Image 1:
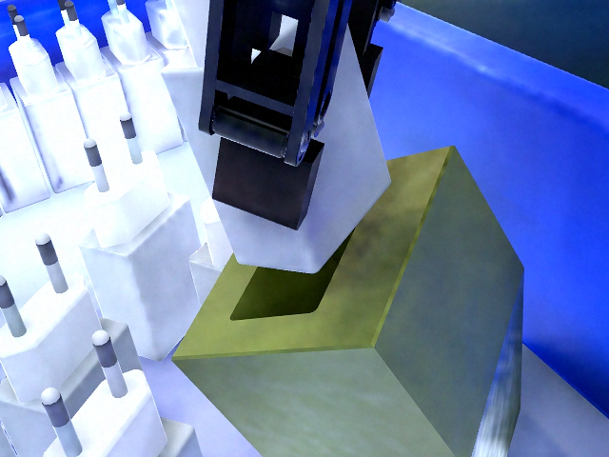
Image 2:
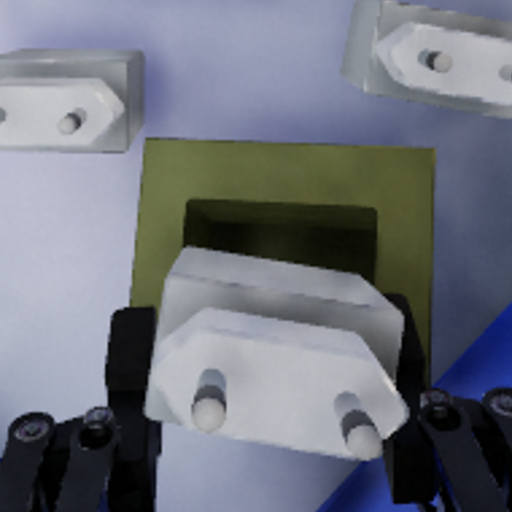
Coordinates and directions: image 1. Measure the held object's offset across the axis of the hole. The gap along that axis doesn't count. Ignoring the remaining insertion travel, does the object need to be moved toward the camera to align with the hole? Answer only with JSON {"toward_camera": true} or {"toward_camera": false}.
{"toward_camera": false}
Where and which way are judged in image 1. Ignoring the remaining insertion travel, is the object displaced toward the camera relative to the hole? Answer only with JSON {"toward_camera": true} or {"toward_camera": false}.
{"toward_camera": true}
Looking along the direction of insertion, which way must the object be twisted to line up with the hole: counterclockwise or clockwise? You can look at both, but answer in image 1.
counterclockwise
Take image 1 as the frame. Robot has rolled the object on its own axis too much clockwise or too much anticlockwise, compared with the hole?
clockwise
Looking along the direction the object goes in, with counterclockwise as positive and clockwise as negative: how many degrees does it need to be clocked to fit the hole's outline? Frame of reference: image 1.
6°
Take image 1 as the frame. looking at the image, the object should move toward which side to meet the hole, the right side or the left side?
the left side
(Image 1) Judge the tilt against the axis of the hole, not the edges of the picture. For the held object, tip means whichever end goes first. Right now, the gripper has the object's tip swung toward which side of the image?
Left
